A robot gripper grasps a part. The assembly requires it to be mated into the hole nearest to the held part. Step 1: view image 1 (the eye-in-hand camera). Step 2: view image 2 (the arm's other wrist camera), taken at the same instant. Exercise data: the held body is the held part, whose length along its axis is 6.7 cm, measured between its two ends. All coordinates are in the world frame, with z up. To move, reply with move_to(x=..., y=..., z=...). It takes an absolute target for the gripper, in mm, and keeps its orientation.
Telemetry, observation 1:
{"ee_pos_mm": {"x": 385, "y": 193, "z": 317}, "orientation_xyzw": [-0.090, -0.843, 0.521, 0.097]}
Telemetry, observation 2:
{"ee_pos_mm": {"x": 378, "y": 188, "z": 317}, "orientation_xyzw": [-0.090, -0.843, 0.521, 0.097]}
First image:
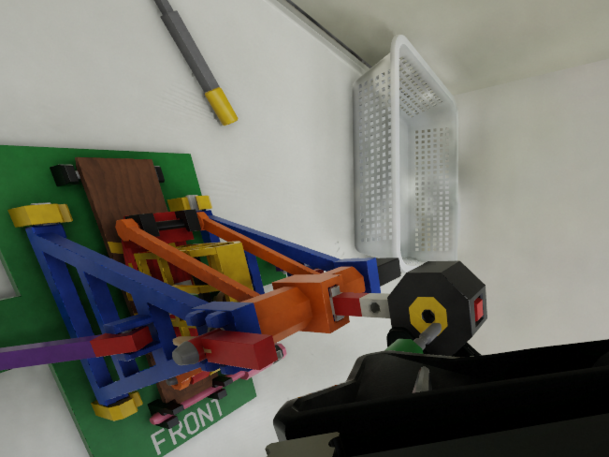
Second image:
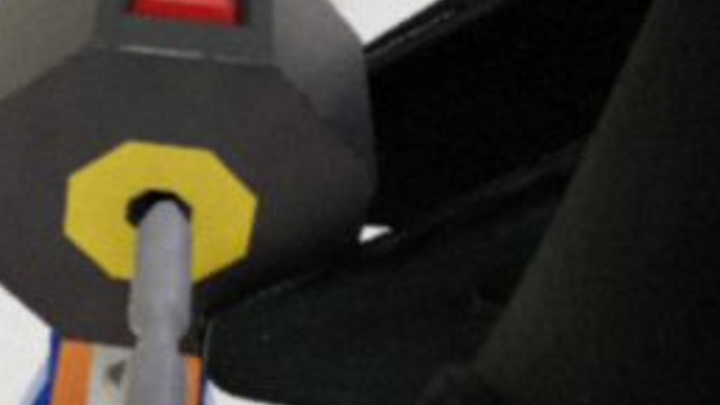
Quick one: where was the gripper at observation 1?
{"x": 385, "y": 193, "z": 317}
